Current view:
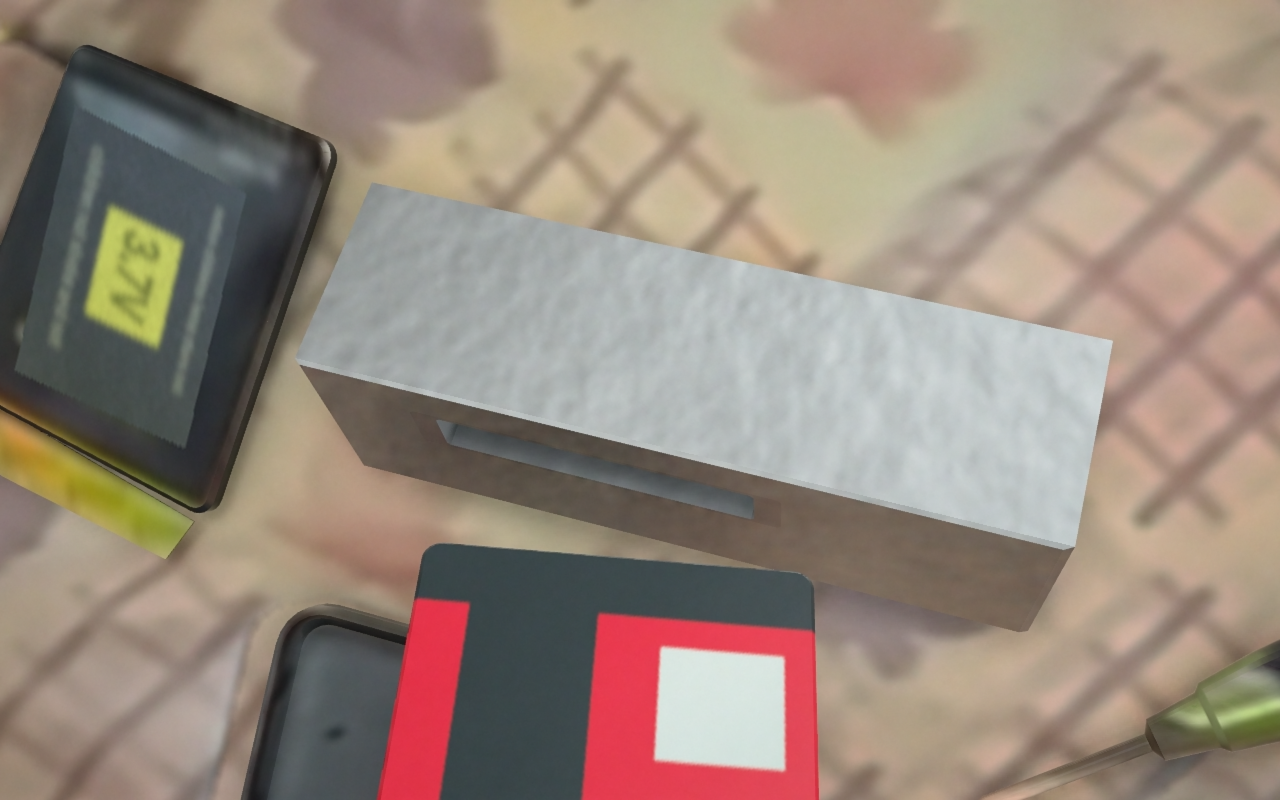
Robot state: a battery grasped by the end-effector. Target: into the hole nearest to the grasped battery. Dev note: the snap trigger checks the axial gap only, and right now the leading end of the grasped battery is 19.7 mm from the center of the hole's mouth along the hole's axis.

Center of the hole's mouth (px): [594, 469]

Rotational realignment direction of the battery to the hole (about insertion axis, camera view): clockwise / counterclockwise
counterclockwise

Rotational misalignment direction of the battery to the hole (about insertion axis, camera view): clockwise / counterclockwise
clockwise
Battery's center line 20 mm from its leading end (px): [603, 752]
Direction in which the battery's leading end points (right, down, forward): [0.06, -0.76, 0.65]
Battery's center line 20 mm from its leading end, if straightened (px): [557, 763]
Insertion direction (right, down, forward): [0.29, -0.87, 0.39]

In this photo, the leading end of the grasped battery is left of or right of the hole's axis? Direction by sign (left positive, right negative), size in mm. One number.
-6

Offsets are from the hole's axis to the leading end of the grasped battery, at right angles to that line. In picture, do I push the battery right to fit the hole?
No
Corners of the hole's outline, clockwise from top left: [435, 418], [753, 496], [754, 520], [447, 443]

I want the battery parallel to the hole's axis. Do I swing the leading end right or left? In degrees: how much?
Right, 10.5°

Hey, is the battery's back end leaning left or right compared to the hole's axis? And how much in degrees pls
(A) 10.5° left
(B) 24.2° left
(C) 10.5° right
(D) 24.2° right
C

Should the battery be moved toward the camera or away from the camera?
away from the camera
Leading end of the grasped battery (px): [618, 571]
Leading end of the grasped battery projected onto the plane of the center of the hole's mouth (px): [671, 401]

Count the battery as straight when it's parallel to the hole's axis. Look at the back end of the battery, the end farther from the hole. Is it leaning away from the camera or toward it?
Toward it
